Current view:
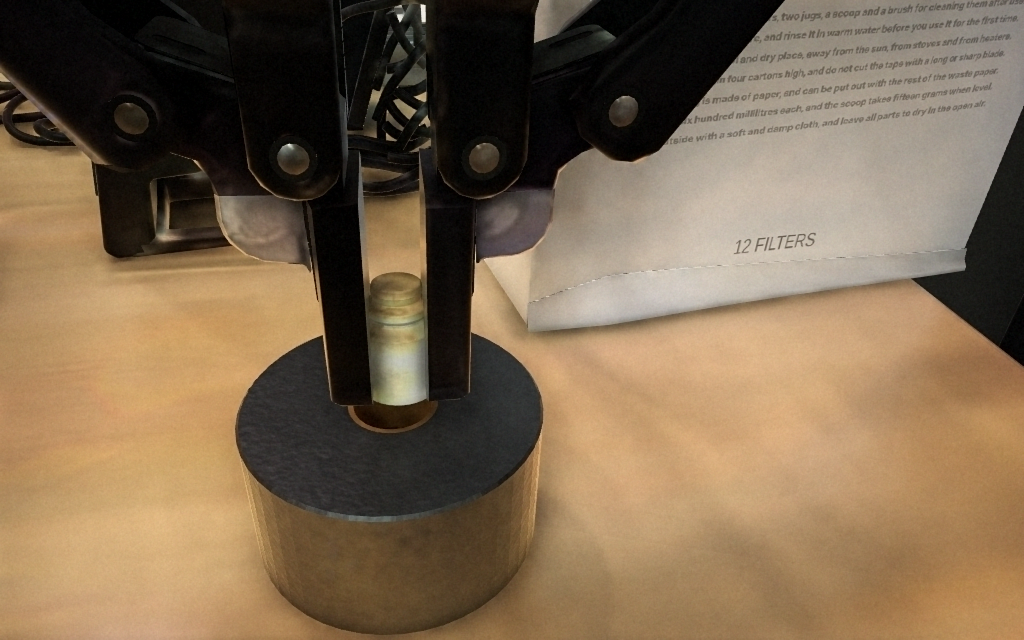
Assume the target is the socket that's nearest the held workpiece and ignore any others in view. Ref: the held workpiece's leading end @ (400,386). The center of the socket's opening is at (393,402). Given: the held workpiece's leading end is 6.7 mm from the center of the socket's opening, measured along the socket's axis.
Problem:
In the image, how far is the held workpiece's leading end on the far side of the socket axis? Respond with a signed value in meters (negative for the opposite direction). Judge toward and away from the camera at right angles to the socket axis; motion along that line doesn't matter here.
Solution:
-0.0037
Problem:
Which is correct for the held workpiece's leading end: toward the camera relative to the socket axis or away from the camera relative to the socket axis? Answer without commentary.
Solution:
Toward
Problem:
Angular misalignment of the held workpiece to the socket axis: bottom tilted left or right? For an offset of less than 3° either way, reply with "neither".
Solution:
neither
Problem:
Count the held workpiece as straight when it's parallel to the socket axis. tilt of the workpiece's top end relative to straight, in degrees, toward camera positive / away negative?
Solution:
-6°
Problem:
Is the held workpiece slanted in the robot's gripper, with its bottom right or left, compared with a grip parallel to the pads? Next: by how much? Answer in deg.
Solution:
0°
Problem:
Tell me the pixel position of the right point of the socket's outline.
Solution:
(432,400)
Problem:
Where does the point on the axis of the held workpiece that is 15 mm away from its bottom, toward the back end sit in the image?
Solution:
(397,311)
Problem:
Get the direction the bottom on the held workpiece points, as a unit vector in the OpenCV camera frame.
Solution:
[-0.03, 0.89, 0.46]
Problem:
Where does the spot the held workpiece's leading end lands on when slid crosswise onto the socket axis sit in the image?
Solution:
(391,374)
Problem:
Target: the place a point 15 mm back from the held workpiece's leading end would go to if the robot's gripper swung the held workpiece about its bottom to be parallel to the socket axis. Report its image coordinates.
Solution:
(397,316)
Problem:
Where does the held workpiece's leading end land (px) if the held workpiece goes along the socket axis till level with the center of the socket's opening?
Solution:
(402,415)
